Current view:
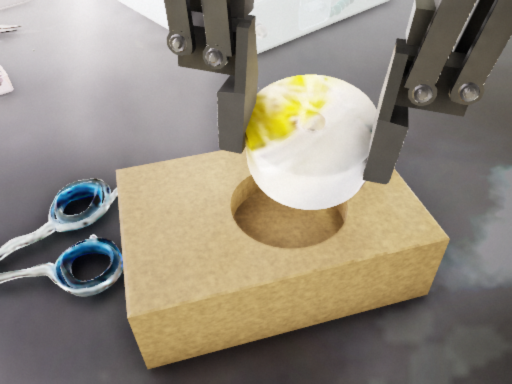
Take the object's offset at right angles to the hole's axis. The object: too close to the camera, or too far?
Too far

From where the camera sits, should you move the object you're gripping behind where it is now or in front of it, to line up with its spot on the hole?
In front

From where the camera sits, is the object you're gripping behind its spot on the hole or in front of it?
Behind

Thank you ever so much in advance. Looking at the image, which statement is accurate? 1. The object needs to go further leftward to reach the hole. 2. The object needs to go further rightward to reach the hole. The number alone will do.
1

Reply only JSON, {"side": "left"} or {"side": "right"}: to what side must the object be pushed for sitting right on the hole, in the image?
{"side": "left"}

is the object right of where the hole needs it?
yes

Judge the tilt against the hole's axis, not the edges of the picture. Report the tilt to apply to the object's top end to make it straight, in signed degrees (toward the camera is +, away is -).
-14.9°

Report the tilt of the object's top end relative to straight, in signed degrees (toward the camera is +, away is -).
+14.9°

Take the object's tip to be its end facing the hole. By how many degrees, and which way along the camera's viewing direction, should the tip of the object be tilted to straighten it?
14.9° toward the camera
